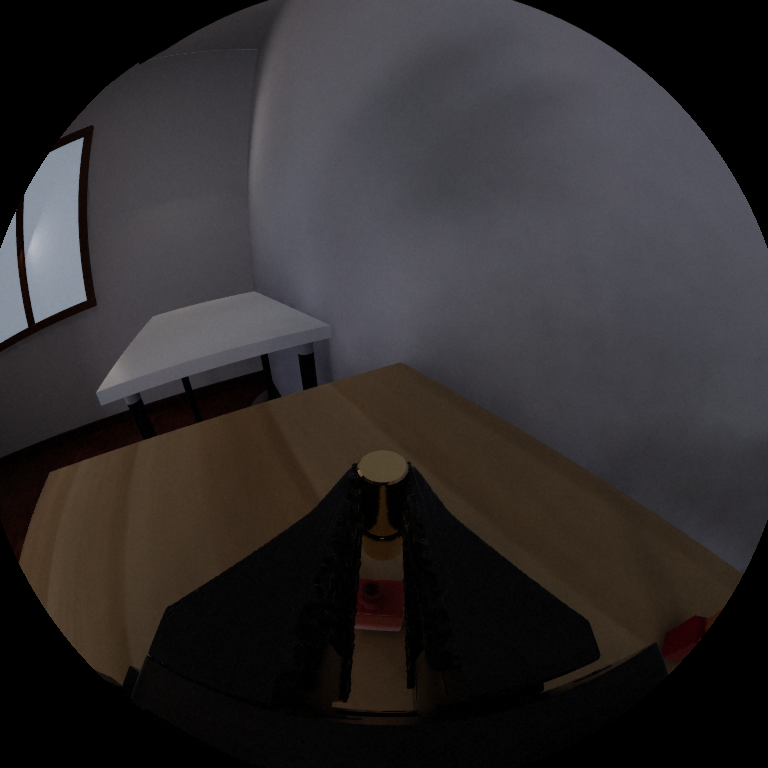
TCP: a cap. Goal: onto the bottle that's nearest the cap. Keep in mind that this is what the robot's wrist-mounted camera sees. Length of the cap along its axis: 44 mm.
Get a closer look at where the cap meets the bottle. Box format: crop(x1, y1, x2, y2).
crop(320, 470, 490, 640)
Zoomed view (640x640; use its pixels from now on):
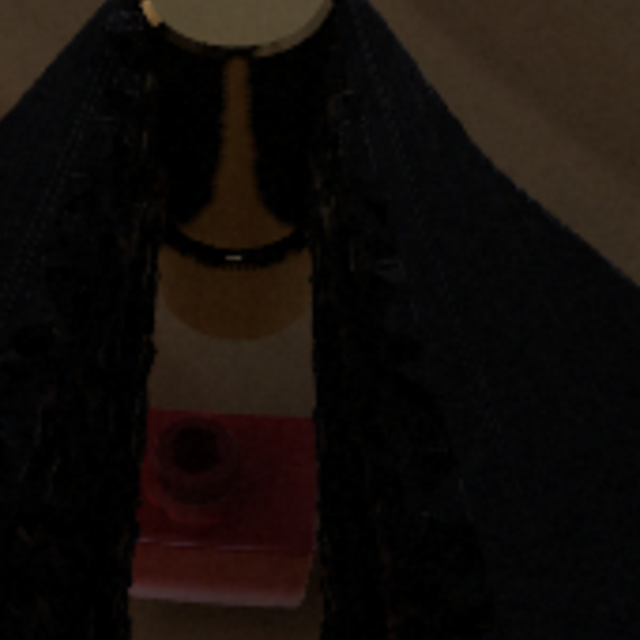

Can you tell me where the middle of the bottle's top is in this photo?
[195, 450]

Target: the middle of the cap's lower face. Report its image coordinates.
[238, 272]

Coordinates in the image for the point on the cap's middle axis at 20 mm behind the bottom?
[237, 163]

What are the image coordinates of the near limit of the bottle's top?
[196, 486]

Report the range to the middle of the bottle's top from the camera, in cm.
14.3 cm

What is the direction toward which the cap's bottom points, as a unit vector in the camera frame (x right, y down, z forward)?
[0.00, 0.89, 0.45]

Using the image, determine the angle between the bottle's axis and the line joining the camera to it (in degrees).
20.4

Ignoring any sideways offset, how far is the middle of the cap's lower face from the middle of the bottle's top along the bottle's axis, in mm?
32.6 mm

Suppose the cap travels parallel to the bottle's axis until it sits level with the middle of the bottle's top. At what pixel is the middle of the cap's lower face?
[239, 389]

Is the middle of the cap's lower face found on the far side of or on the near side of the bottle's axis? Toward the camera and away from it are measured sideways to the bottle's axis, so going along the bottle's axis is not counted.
far side
